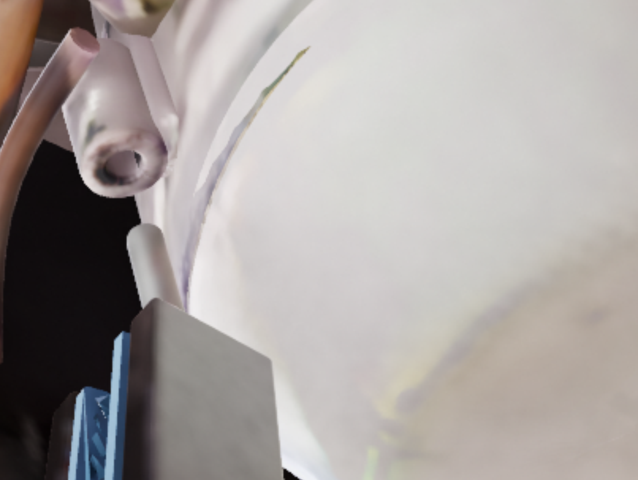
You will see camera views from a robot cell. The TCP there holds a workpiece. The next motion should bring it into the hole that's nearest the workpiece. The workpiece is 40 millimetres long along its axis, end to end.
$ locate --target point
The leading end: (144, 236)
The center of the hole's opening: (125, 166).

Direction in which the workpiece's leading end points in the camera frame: [-0.14, -0.71, 0.69]
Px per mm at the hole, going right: 6.0
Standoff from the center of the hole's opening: 16.0 mm
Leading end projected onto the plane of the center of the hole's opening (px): (123, 167)
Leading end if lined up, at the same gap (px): (145, 235)
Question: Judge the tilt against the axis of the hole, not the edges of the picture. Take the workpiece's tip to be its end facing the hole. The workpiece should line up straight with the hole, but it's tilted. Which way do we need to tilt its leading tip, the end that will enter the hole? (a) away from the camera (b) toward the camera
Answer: b
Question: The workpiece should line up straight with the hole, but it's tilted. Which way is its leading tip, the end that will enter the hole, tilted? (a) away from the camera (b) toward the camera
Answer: a
